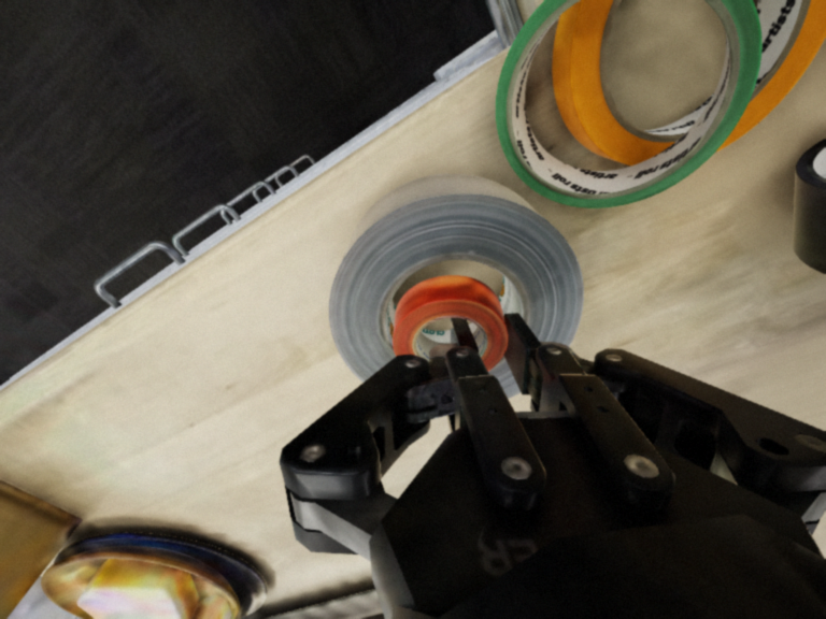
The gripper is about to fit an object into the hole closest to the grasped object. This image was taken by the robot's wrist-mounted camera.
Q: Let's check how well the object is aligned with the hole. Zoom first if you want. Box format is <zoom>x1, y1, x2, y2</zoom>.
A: <zoom>270, 170, 550, 450</zoom>
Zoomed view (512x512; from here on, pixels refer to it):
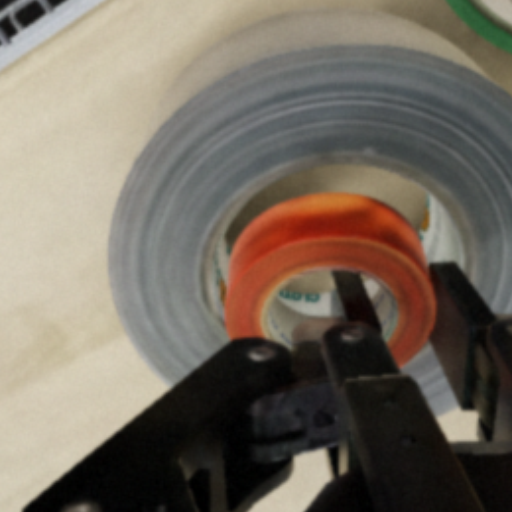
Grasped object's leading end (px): [326, 273]
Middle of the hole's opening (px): [336, 279]
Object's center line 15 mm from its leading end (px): [330, 309]
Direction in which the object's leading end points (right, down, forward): [0.00, -0.61, 0.79]
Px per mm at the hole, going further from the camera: 2.7
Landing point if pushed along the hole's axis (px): [322, 250]
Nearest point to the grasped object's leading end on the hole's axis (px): [341, 303]

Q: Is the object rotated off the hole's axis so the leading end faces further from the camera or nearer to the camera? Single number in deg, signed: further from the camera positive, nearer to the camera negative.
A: -5

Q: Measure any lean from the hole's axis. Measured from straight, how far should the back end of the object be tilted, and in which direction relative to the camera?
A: 5°, toward the camera

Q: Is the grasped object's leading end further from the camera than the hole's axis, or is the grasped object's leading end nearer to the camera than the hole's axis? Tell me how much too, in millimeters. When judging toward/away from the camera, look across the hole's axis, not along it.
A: Nearer, 11 mm

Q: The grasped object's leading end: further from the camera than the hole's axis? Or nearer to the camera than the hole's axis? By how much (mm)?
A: Nearer, 11 mm
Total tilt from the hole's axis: 6 degrees
